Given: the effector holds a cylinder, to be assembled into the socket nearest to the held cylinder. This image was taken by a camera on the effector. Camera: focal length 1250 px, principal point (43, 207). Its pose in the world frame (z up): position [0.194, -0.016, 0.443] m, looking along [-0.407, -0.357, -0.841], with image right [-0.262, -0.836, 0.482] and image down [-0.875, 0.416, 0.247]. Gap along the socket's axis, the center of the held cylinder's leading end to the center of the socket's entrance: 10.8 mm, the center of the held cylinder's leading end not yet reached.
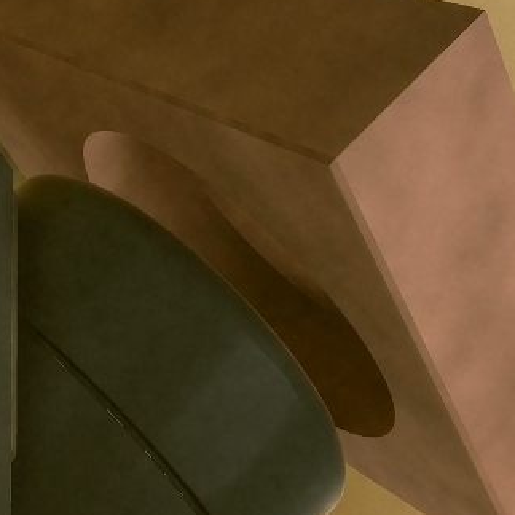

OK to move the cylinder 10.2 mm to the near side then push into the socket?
Not yet. That move goes the wrong way. Swing the cylinder's back end 3° to the far side, pivoting on its leading end. Shift the cylinder 10.2 mm to the far side. Then slide it straight in.
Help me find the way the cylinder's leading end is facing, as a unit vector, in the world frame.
[0.27, -0.96, -0.04]
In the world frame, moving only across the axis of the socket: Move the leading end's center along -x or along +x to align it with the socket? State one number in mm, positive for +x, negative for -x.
-6.3
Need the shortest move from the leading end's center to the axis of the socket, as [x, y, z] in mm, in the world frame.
[-6.3, -2.0, -7.7]
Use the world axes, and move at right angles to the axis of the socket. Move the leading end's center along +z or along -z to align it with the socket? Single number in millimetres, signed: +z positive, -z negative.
-7.7
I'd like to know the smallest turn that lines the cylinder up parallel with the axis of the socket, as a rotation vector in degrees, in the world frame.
[-2, -1, 2]
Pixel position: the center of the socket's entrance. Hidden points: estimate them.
(228, 287)
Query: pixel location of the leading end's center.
(185, 328)
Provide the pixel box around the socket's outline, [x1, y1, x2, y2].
[83, 131, 393, 436]
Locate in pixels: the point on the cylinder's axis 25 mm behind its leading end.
(44, 467)
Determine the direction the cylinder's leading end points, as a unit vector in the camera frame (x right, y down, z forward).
[0.71, -0.65, 0.26]
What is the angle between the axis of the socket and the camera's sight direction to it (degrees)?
74°
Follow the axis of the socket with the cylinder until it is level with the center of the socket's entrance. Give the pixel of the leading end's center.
(243, 270)
